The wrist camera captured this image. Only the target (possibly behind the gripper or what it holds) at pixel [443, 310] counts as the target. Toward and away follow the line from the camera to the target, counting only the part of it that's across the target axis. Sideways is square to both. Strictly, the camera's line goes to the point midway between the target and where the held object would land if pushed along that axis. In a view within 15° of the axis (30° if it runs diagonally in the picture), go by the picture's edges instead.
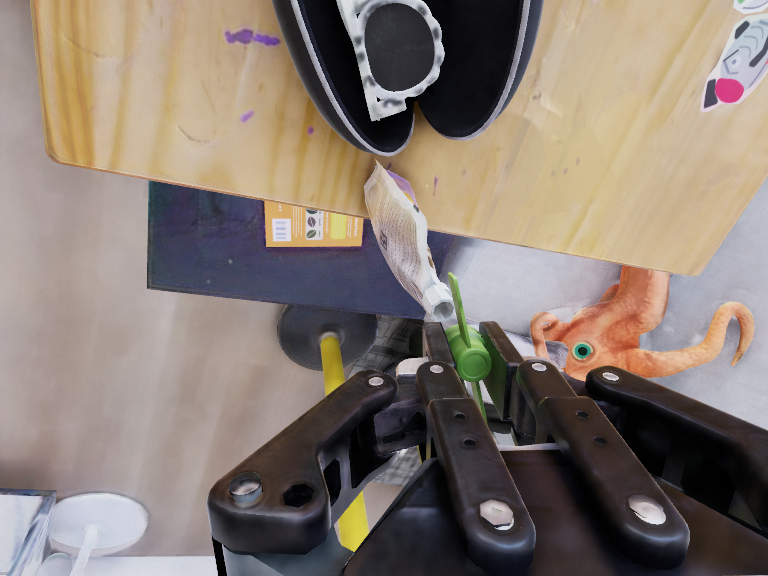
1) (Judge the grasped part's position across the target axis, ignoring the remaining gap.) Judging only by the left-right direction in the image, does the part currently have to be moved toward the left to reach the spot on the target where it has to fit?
No

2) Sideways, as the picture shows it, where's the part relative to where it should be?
Too far left

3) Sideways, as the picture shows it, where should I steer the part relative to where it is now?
Further right

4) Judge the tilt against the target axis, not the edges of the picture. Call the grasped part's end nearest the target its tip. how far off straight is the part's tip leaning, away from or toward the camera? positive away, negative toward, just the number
+18°
